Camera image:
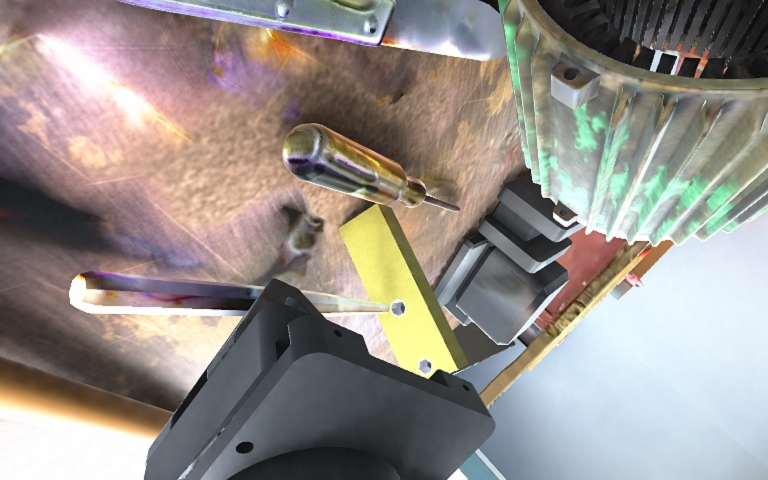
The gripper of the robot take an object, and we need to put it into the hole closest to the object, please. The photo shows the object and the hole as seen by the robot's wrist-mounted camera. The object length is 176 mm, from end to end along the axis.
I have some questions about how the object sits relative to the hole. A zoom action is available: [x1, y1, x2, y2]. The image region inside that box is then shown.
[330, 270, 430, 370]
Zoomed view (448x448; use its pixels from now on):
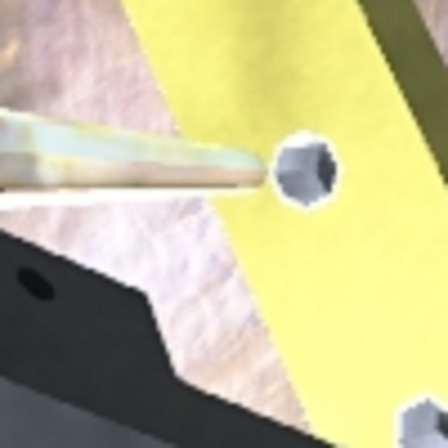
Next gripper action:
Tilt the object's rear end 4 degrees toward the bottom of the picture and 6 degrees to the near side, pivoting on its leading end. Move the object 4.6 mm to the near side. Then slide it straight in.
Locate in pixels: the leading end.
(248, 172)
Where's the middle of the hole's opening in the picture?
(305, 170)
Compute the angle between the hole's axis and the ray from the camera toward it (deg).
24 degrees
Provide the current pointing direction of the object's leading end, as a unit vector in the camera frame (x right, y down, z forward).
[0.53, 0.16, 0.84]
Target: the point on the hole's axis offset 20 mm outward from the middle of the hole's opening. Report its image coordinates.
(244, 175)
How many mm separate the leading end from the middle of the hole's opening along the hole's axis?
8.8 mm
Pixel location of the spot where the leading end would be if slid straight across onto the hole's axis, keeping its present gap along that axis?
(279, 172)
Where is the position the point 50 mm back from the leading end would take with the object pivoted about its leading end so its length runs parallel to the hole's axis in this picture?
(64, 185)
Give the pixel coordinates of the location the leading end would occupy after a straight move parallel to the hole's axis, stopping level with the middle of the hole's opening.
(275, 170)
